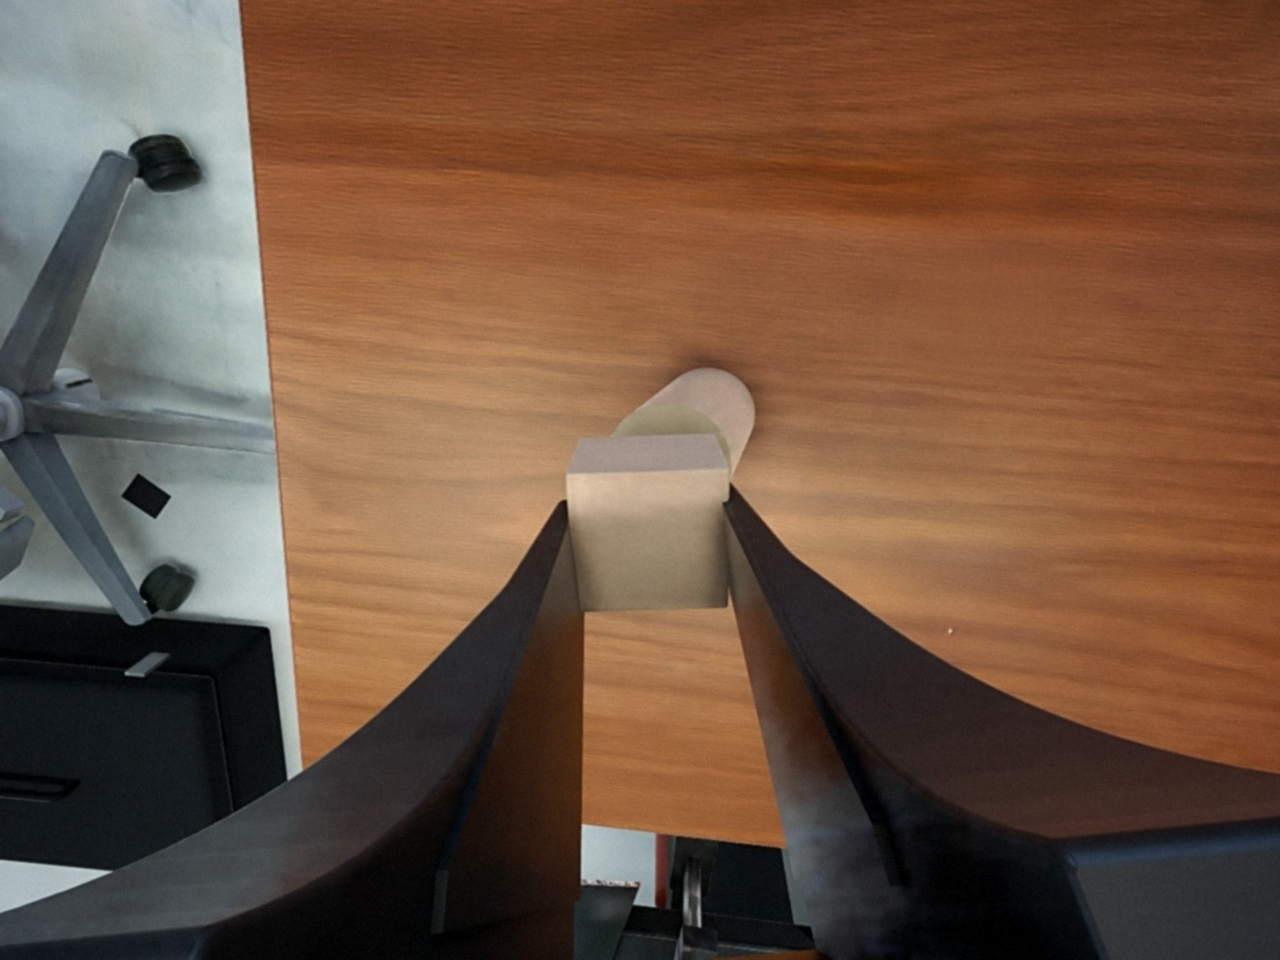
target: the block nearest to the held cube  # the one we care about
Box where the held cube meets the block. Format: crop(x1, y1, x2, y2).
crop(490, 330, 800, 640)
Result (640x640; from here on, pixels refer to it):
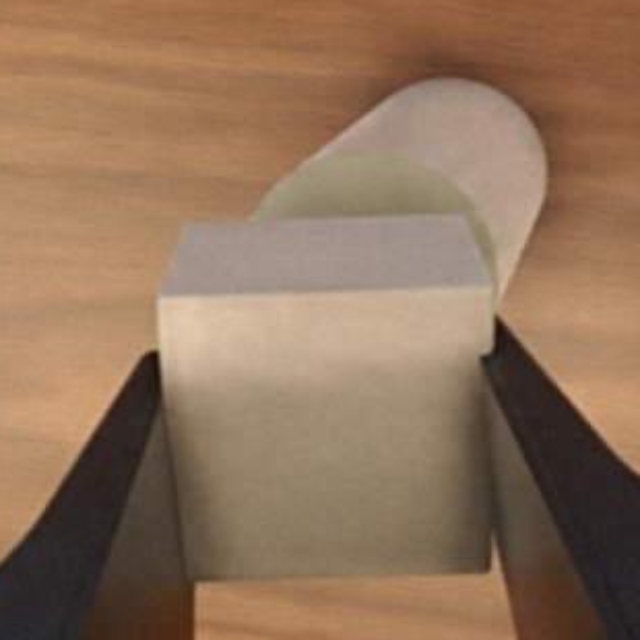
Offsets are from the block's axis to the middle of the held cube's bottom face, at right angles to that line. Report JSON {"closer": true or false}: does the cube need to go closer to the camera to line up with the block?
{"closer": true}
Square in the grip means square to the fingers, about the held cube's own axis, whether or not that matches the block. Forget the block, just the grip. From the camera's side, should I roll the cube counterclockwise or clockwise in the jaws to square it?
counterclockwise
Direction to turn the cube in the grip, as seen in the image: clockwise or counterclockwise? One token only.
counterclockwise
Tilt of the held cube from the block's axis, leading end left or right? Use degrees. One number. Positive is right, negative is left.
-4
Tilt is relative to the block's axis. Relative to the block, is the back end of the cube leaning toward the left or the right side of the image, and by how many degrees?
Toward the right side, 4 degrees
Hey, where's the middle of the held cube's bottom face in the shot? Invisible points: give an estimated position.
(326, 343)
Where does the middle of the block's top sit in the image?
(367, 281)
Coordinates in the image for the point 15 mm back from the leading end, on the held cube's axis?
(328, 391)
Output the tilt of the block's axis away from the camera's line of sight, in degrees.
16
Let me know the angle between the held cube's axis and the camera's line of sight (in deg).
19
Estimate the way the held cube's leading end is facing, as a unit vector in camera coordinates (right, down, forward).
[0.00, -0.30, 0.95]
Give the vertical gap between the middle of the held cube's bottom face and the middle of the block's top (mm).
15.3
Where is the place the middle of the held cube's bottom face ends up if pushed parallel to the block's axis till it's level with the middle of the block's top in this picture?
(333, 301)
